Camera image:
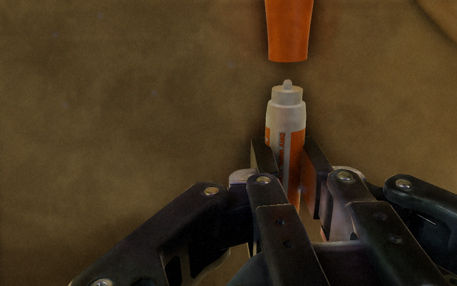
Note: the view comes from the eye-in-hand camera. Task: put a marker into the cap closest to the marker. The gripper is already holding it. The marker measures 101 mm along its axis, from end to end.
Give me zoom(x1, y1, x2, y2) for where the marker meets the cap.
zoom(220, 20, 400, 200)
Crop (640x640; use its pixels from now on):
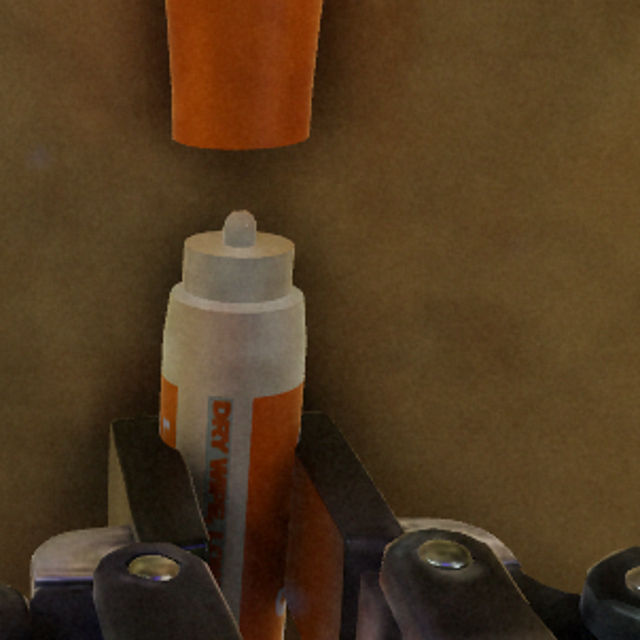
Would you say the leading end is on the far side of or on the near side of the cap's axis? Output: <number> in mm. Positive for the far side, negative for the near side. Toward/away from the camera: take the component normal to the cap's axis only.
-2
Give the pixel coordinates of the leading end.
(241, 210)
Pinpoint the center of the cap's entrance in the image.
(240, 135)
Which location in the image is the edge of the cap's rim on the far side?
(240, 124)
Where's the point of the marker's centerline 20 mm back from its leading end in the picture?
(231, 372)
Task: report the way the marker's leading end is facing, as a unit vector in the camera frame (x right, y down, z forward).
[-0.01, -0.92, -0.40]
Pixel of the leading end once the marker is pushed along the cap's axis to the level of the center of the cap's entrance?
(242, 138)
